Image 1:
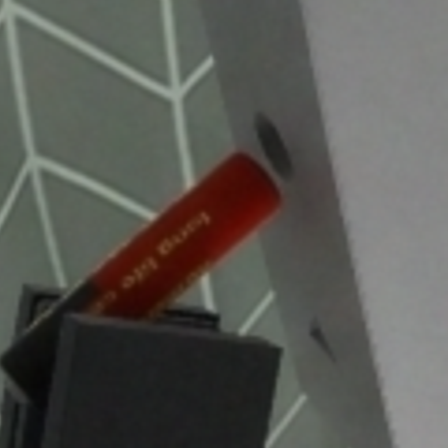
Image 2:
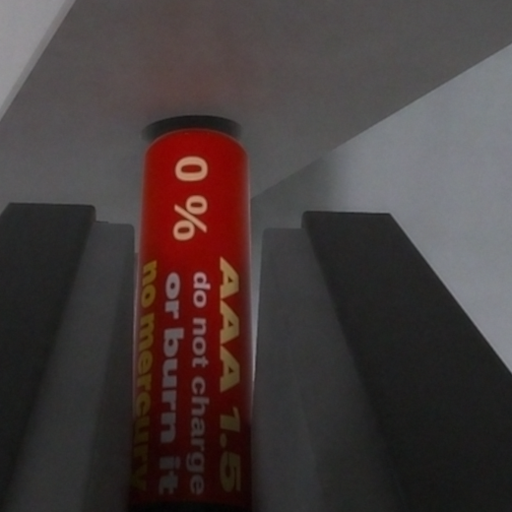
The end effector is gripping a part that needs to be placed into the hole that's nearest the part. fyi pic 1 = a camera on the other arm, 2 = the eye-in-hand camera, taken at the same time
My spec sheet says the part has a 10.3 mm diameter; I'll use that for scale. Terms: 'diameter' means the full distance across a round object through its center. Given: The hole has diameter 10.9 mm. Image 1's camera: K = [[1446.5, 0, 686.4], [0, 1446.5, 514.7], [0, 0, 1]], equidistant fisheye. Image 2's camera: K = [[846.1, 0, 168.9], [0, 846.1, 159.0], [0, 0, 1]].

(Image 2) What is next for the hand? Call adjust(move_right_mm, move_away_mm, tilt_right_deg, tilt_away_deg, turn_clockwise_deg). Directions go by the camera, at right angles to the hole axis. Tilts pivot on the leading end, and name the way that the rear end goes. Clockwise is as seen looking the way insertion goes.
adjust(-0.4, 2.9, 3, 12, 0)

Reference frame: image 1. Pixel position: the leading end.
[261, 176]

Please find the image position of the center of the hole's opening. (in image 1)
[273, 147]

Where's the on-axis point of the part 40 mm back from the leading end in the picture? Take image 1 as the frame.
[38, 372]

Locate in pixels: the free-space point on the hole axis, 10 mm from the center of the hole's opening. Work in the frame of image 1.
[209, 180]

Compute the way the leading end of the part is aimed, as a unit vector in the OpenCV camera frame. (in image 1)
[0.66, -0.68, 0.31]

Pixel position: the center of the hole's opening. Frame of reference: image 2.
[191, 135]

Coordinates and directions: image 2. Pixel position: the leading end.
[196, 151]

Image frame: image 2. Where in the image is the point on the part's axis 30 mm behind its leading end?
[190, 468]

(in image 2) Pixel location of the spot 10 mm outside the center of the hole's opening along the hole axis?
[196, 229]

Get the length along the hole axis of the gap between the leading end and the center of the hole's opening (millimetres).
2.9 mm

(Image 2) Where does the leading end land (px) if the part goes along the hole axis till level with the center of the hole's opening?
[195, 124]

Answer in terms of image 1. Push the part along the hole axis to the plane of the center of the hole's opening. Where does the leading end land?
[280, 166]
